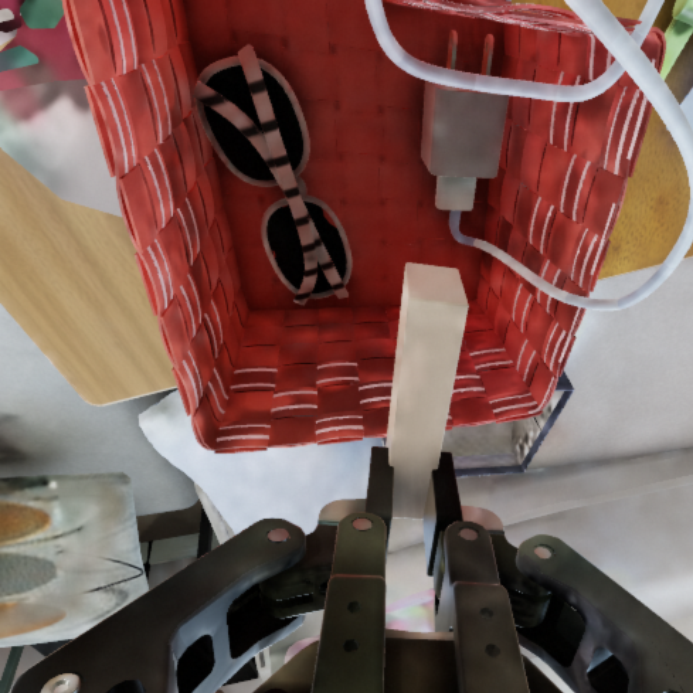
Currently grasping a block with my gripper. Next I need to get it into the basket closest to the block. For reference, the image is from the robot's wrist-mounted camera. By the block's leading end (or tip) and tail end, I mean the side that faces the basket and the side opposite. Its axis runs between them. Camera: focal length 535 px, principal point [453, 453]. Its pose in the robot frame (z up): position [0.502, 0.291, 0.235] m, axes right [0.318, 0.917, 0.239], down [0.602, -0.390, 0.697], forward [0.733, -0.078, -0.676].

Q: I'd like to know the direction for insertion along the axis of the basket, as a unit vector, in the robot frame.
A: [0.00, 0.00, -1.00]
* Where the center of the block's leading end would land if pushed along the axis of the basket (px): [405, 348]
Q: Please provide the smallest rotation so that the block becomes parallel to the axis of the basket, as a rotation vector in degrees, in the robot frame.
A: [-5, 9, 0]
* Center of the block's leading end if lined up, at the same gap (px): [402, 297]
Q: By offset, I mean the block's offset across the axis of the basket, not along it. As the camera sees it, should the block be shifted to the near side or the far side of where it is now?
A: the near side
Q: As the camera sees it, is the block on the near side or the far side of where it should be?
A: the far side
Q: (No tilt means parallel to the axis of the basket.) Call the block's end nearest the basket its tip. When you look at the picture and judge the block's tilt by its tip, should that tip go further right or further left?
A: The tip should go further left.
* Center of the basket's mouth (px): [391, 266]
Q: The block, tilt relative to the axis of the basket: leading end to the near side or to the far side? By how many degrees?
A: 8° to the far side
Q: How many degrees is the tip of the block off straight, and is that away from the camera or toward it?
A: 8°, away from the camera
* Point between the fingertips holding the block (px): [409, 476]
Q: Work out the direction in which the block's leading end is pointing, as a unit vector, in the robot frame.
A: [0.16, 0.09, -0.98]
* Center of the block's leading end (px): [416, 381]
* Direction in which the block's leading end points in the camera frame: [-0.10, -0.63, 0.77]
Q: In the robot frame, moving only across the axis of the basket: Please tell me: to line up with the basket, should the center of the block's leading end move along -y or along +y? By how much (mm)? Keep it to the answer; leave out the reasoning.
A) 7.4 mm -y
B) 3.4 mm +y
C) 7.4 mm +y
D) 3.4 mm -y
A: C
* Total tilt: 10°
